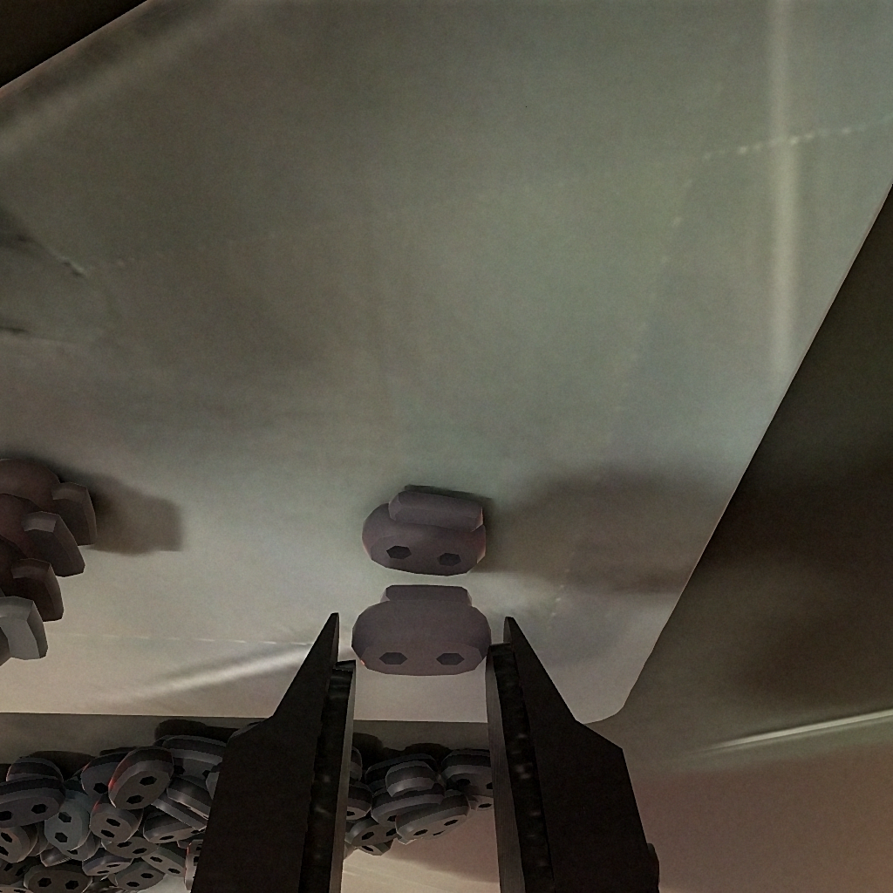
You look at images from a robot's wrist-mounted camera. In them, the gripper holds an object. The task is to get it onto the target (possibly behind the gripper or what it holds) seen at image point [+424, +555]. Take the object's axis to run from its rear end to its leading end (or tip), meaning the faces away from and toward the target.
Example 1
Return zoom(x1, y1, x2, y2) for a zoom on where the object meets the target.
zoom(290, 480, 540, 730)
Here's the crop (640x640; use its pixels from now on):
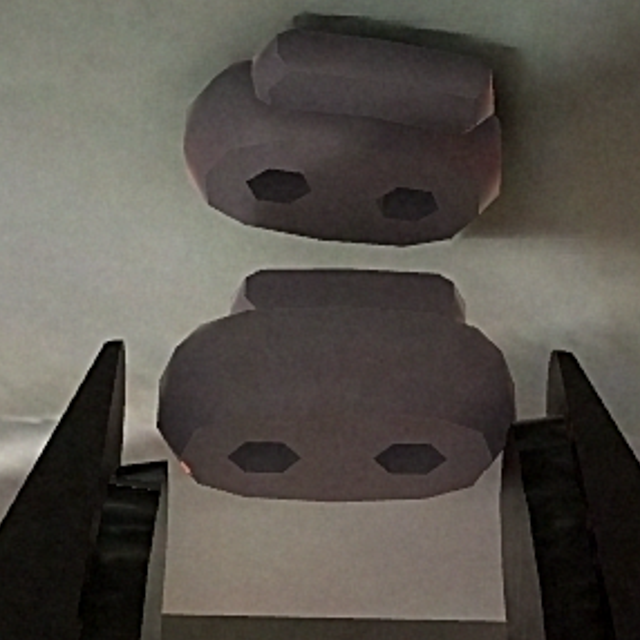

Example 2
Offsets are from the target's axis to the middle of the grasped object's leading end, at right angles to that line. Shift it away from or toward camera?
Away

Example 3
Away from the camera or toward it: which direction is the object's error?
Toward the camera.
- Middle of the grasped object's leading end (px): [337, 355]
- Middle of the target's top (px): [343, 194]
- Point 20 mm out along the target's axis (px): [339, 465]
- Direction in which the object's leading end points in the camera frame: [-0.01, -0.76, 0.65]
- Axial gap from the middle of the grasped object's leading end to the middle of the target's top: 13 mm
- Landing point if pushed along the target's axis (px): [340, 178]
